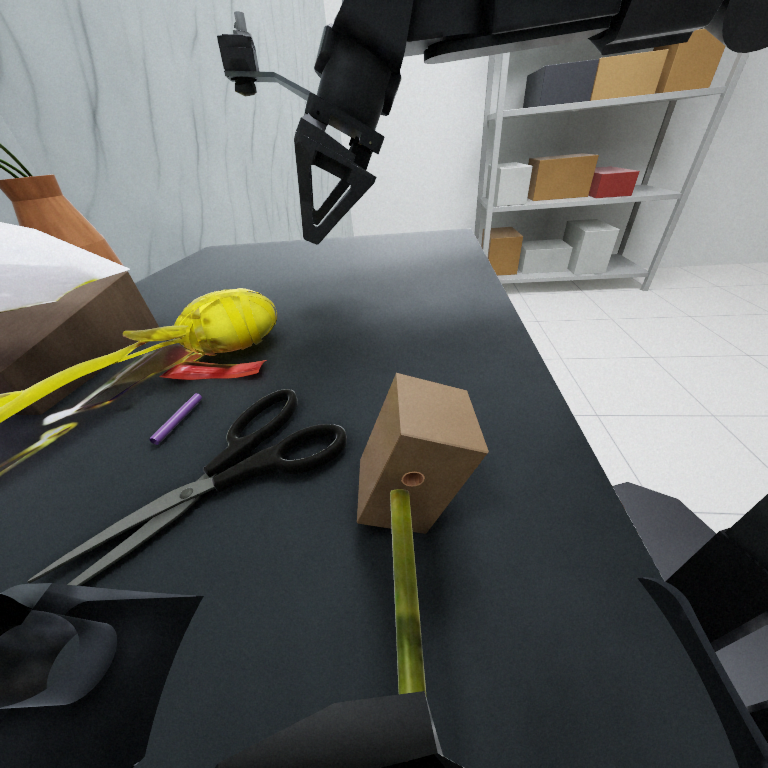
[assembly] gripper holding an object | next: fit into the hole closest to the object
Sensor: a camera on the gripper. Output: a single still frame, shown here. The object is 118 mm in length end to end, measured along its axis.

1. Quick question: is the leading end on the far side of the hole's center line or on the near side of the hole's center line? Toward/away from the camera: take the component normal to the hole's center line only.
Near side

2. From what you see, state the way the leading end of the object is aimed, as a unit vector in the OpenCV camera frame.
[-0.02, -0.70, 0.71]

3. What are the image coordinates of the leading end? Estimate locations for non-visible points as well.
(399, 490)

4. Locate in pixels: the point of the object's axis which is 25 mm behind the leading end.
(403, 558)

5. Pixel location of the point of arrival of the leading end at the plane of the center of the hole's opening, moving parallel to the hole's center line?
(398, 477)

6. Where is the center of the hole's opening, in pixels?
(413, 479)

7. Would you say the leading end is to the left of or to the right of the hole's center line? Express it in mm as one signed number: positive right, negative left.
-5.9

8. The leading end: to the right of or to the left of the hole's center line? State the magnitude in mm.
5.9 mm left

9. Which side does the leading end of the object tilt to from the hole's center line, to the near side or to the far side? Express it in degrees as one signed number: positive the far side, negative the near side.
-7.4

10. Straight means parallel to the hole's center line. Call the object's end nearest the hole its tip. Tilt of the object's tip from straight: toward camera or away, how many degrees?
Toward, 7.4°

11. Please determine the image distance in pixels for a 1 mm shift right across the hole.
2.4
